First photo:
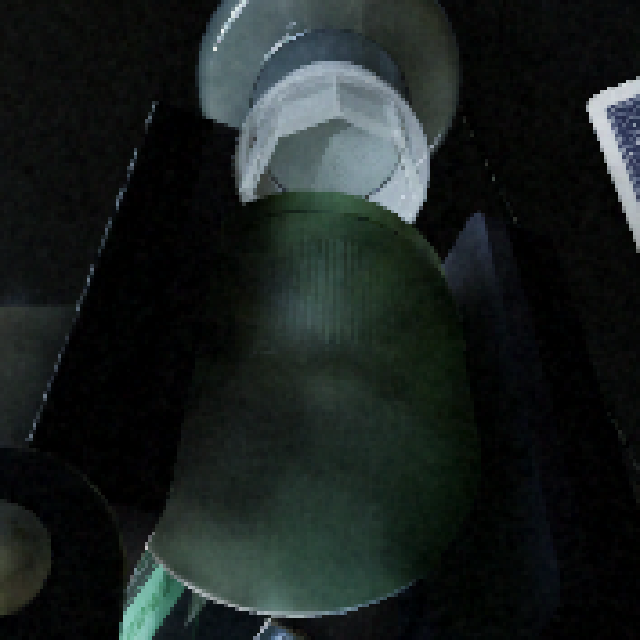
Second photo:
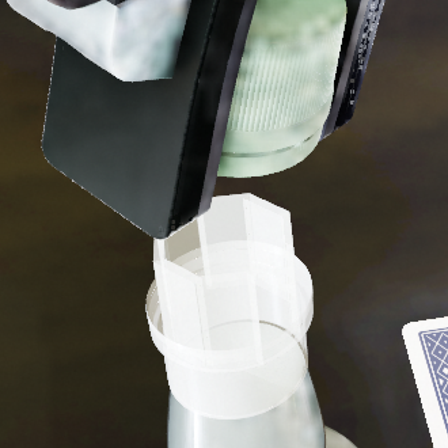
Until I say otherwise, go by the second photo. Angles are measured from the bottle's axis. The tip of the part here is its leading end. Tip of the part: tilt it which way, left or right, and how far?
12° to the right

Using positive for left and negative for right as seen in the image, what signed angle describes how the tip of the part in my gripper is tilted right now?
12°

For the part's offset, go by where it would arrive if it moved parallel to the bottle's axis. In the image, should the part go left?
Yes

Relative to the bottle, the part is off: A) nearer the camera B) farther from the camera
A

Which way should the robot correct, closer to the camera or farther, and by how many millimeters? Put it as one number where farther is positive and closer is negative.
+3.2 mm

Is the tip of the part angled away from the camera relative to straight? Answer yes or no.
yes

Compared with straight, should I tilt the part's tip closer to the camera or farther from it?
Closer to the camera.

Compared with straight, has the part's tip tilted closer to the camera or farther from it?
Farther from the camera.
